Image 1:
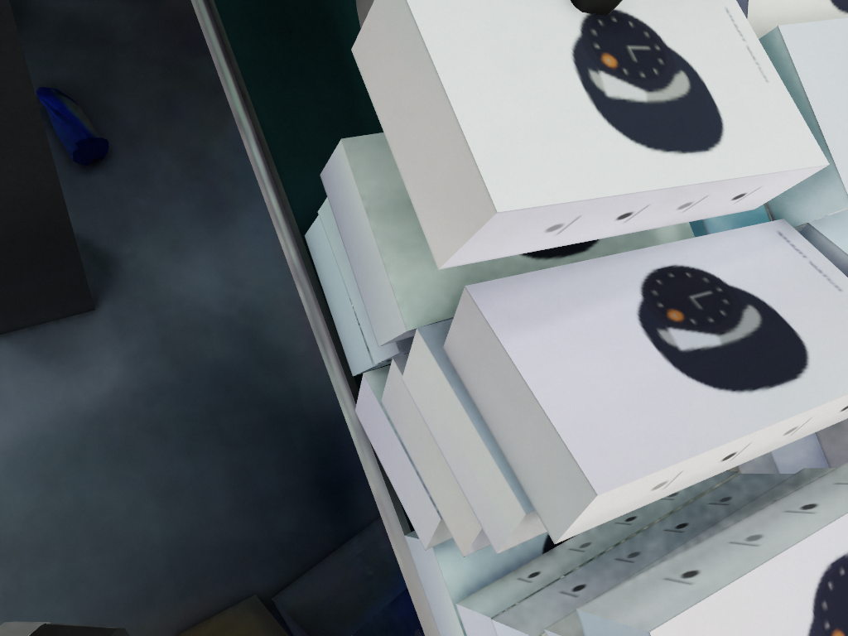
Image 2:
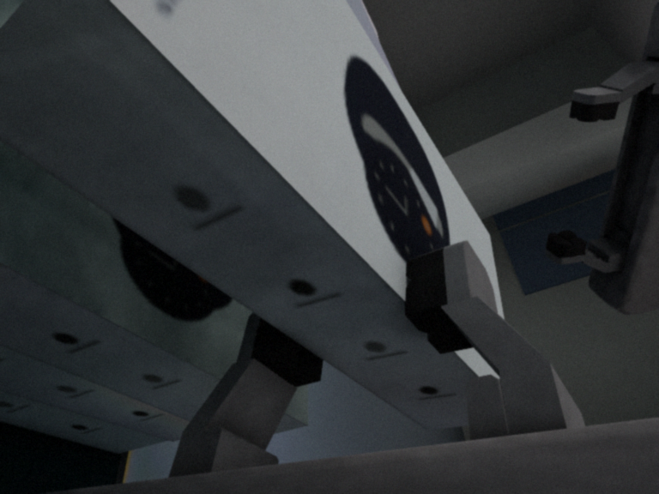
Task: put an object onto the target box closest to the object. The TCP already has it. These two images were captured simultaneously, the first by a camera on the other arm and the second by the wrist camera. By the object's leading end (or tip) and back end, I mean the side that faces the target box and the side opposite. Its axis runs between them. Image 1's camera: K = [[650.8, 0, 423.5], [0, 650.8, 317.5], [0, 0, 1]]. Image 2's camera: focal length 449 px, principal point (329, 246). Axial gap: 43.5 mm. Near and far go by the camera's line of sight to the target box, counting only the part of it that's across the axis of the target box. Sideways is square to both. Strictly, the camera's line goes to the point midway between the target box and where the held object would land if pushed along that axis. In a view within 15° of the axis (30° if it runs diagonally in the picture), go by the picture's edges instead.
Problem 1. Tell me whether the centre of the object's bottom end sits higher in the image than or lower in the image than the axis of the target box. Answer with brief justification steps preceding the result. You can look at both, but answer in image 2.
Leading end at (307, 220), target box at (182, 240)
Gap along the axis ≈ 43.5 mm
Pushed straight on, it lands at (197, 268)
Its miss has a component of 31.8 px down in the image
Scale that way ≈ 2.98 px/mm
Offset = 31.8 / 2.98 = 10.7 mm
=> Lower

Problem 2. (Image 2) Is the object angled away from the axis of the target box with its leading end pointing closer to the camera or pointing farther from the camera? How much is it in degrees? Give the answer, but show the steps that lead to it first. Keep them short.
If it were straight, the object would be seen about 69° from end-on
It's seen about 59° from end-on
Its back end leans 69 - 59 = 10° closer to the camera, so its leading end points farther from the camera
=> Farther, 10°

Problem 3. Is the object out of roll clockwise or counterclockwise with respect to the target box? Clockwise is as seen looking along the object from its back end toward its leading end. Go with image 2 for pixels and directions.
Clockwise

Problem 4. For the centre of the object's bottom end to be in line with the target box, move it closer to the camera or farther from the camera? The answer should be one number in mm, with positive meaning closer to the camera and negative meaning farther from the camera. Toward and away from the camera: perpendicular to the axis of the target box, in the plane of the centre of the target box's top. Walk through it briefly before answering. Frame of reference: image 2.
Image 2: leading end at (307, 220), target box at (182, 240)
Image 1: leading end at (579, 140), target box at (539, 196)
Let g be the gap along the axis, d the offset away from image 2's camera, and s the offset downward in image 2
s ≈ 10.7 mm
In image 2 it looks 35.4 mm out along the axis: 0.81 g + 0.59 d - 0.02 s = 35.4
In image 1 it looks 23.3 mm out along the axis: 0.65 g - 0.64 d - 0.42 s = 23.3
Solving: g = 43.5 mm, d = 0.7 mm
=> +0.7
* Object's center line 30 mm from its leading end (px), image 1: (635, 86)
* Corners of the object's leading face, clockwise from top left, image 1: (351, 49), (672, 55), (754, 209), (438, 269)
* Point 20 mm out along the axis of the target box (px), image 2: (230, 217)
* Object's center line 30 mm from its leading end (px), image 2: (394, 184)
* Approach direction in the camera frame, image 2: [-0.87, 0.35, 0.34]
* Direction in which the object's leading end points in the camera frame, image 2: [-0.82, 0.29, 0.49]
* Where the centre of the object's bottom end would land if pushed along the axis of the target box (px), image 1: (518, 186)
